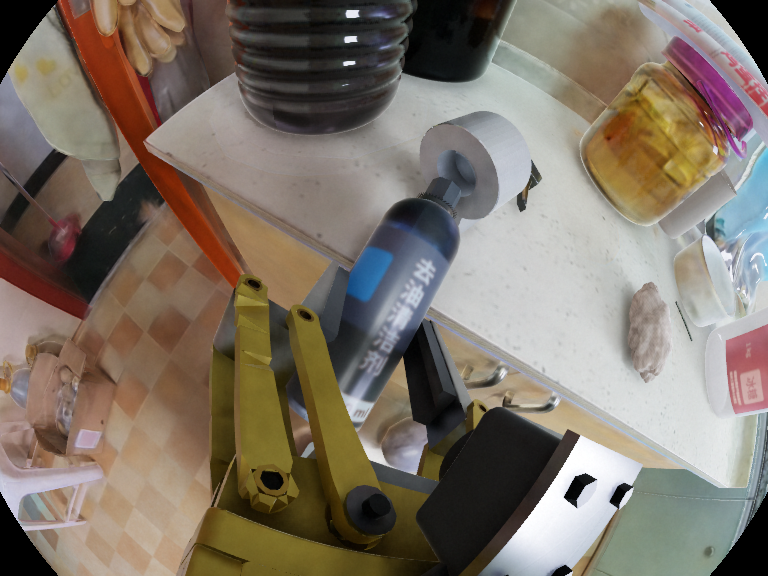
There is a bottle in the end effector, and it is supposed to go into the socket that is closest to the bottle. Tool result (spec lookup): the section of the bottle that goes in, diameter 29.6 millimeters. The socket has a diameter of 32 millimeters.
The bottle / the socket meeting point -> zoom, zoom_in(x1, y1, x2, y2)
zoom_in(310, 120, 550, 360)
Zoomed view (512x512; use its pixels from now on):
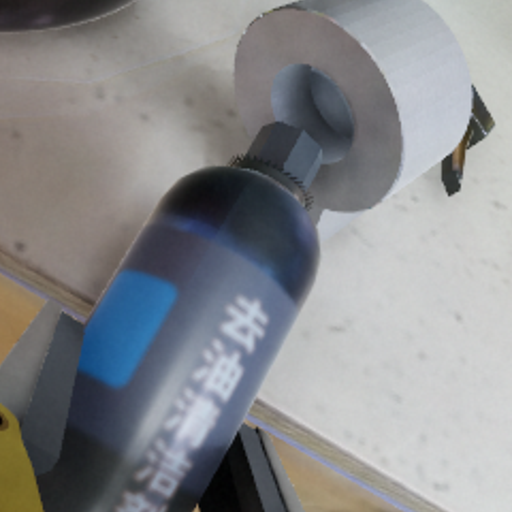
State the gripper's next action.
Swing the bottle's tail end 26° up in the image and 5° toward the camera, pivoting on its leading end. Shift the bottle 5 mm up in the image and 8 mm toward the camera. Then guide it straight in.
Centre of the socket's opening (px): (310, 114)
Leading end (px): (292, 144)
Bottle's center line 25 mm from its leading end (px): (255, 209)
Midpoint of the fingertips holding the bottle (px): (142, 397)
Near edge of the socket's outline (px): (344, 95)
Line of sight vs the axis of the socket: 47°
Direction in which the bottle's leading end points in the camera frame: [0.49, -0.86, 0.14]
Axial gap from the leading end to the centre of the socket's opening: 6 mm
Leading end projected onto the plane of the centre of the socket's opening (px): (304, 137)
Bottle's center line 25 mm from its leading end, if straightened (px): (232, 178)
